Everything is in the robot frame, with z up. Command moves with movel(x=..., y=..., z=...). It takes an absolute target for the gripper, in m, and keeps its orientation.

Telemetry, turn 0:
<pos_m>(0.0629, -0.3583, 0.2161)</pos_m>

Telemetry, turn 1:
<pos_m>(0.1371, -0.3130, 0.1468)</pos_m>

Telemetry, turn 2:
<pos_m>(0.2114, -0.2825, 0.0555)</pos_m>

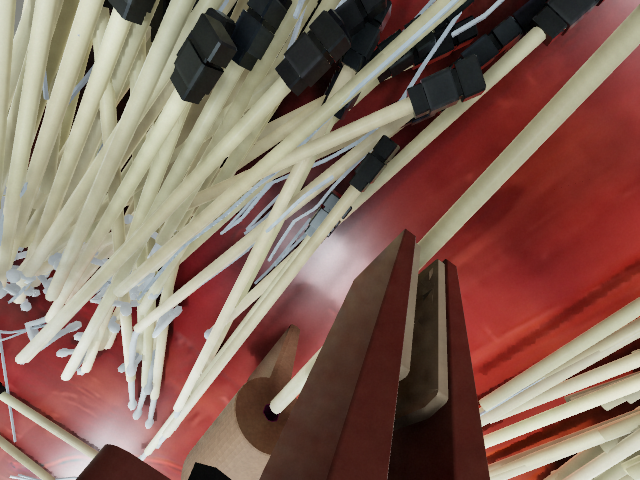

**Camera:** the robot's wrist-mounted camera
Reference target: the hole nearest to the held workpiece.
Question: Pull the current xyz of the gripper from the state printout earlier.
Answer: (0.2114, -0.2825, 0.0555)

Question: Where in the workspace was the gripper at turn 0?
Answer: (0.0629, -0.3583, 0.2161)

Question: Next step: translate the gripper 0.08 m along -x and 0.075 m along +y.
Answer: movel(x=0.1314, y=-0.2075, z=0.0555)
